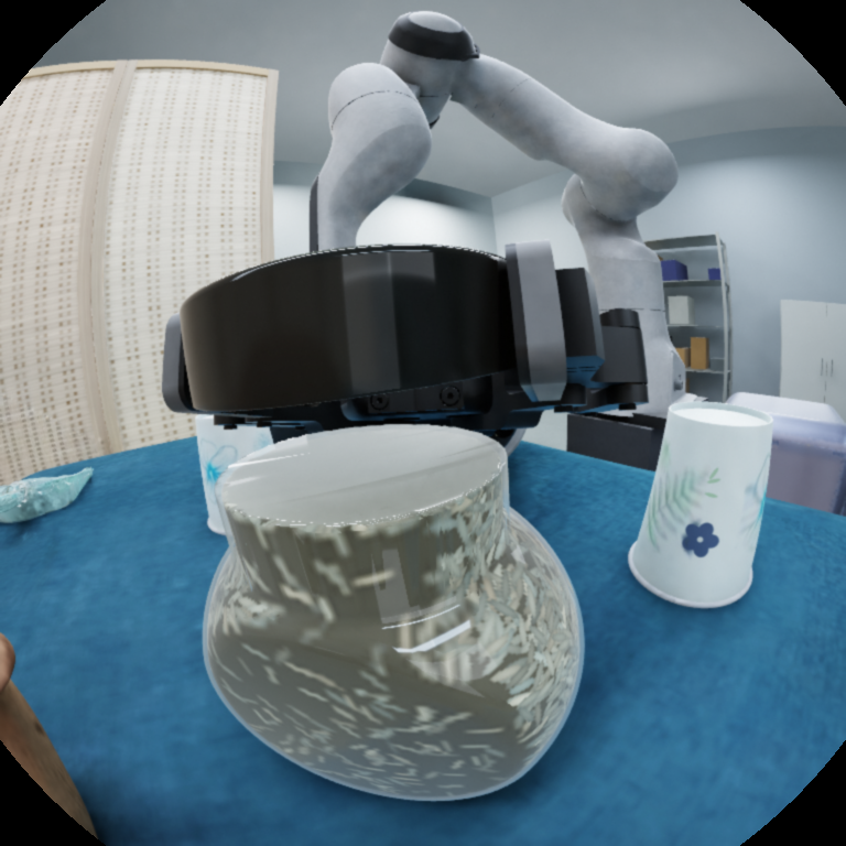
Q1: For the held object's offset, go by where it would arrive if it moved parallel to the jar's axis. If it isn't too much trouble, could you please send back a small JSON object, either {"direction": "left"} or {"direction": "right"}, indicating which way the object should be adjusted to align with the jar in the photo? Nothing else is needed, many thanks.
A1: {"direction": "left"}
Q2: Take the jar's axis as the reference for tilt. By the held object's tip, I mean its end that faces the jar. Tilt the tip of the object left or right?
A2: Left
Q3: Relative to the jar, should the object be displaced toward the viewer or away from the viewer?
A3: Toward the viewer
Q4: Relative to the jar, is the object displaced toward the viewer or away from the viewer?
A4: Away from the viewer
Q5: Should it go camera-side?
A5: Yes.
